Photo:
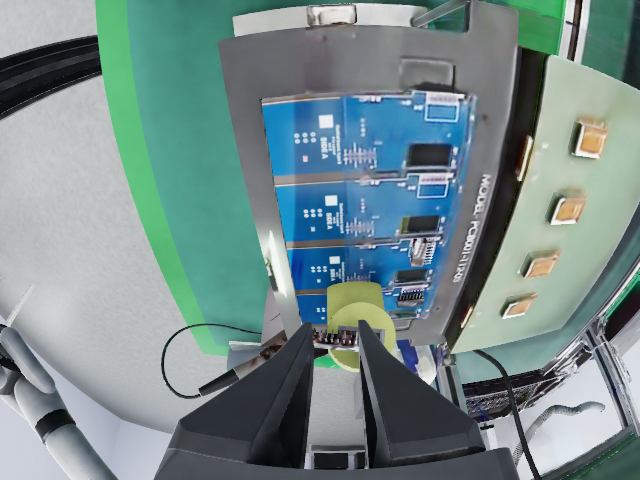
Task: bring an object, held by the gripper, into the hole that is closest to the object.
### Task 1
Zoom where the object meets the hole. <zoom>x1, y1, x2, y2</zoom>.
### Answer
<zoom>270, 260, 430, 420</zoom>
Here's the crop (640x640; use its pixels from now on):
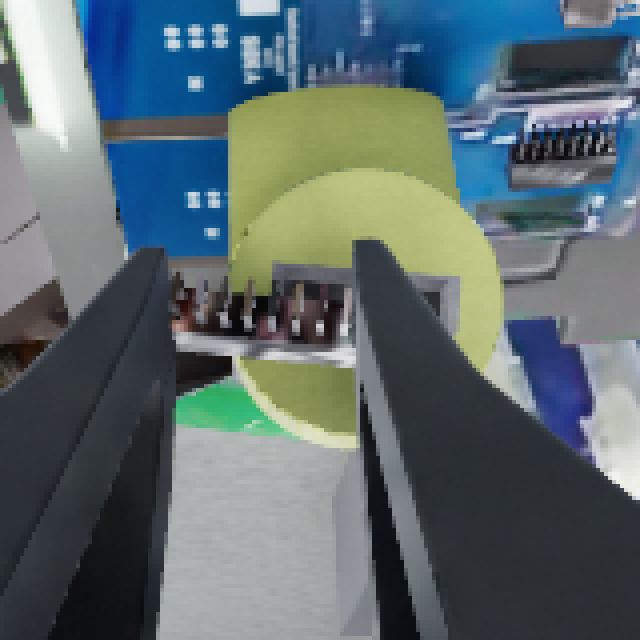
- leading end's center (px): [265, 338]
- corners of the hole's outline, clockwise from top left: [285, 266], [448, 279], [445, 330], [279, 317]
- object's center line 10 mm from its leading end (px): [261, 313]
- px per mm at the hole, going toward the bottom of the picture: 7.0
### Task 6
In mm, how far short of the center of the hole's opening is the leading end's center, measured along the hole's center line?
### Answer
Hard to tell when looking along the axis: about 19 to 36 mm. A look from the side would settle it.
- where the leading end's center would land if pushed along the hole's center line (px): [267, 371]
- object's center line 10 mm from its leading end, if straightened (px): [264, 323]
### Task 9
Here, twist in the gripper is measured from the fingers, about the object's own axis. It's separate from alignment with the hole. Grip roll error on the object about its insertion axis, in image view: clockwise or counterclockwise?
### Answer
clockwise
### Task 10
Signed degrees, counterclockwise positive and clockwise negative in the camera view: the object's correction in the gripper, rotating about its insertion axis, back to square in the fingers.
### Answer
7.4°
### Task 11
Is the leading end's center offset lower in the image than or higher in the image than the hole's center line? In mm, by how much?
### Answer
9.8 mm lower
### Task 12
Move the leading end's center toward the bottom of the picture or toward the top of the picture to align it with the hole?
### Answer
up
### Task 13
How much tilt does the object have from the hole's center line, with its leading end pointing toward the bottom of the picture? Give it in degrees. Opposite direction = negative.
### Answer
6.3
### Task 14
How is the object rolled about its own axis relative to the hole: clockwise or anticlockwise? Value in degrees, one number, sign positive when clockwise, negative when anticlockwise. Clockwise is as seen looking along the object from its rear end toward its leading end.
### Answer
0.4
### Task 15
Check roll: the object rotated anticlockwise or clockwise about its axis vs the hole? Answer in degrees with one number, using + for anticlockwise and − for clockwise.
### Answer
-0.4
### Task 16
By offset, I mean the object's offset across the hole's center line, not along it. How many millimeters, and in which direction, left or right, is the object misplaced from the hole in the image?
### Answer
13.7 mm, left
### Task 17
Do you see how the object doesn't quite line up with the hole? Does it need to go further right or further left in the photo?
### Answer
It needs to go further right.
